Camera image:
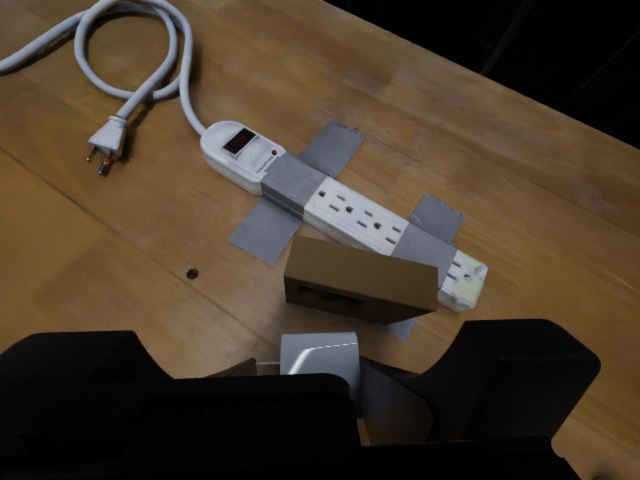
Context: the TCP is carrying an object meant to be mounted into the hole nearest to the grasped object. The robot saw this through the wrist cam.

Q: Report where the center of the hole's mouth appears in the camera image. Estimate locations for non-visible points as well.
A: [329, 297]
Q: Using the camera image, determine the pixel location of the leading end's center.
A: [318, 333]
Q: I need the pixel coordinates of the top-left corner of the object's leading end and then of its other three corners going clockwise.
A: [281, 333], [355, 331], [350, 333], [284, 335]
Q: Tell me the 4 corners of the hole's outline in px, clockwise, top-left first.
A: [298, 285], [366, 300], [355, 308], [297, 294]
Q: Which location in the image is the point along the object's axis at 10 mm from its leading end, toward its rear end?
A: [318, 352]
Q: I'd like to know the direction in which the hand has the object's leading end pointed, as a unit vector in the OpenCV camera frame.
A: [-0.04, -0.92, 0.40]
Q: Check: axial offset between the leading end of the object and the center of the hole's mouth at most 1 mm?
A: No
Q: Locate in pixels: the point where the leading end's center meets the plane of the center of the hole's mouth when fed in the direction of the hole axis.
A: [325, 294]
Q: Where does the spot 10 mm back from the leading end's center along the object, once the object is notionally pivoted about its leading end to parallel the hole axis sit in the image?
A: [314, 351]
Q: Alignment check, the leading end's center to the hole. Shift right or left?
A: Right
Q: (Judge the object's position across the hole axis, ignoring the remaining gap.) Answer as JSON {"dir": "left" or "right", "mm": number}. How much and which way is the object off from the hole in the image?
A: {"dir": "left", "mm": 2}
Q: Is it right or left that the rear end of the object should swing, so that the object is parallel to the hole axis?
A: Left
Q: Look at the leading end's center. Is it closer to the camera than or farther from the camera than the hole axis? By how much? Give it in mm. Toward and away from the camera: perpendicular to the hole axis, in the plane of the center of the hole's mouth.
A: Hard to tell from this view: somewhere between 14 mm closer and 1 mm closer. A closer look or another angle would help.
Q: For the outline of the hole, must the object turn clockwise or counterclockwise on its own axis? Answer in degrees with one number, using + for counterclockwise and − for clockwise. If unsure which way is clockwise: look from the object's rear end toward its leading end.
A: -3.1
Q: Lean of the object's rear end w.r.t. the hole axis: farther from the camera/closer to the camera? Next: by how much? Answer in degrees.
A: 1.1° farther
